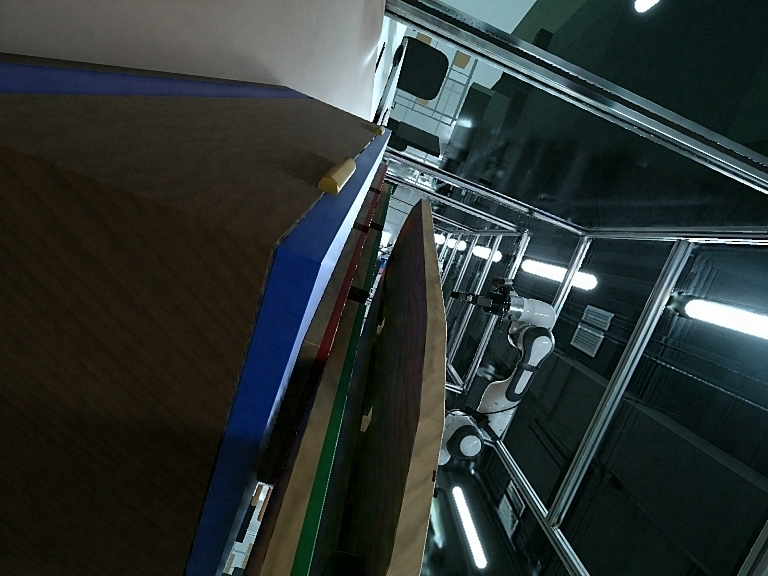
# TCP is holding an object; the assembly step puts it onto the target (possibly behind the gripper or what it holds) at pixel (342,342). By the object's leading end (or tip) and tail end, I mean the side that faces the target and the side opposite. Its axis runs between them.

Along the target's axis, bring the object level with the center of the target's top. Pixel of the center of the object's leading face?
(342, 344)

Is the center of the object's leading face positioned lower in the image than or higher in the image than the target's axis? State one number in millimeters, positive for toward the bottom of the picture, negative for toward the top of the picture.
1

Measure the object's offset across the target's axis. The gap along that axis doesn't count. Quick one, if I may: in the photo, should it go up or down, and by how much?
Up, 1 mm

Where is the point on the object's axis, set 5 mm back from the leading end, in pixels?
(383, 359)

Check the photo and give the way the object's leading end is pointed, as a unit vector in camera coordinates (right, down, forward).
[-0.93, -0.36, -0.10]

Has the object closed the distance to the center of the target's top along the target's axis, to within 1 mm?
no

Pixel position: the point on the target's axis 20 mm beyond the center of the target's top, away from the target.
(378, 354)

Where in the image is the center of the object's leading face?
(374, 355)

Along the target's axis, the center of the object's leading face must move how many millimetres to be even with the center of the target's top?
18 mm

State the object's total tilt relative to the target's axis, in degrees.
1°
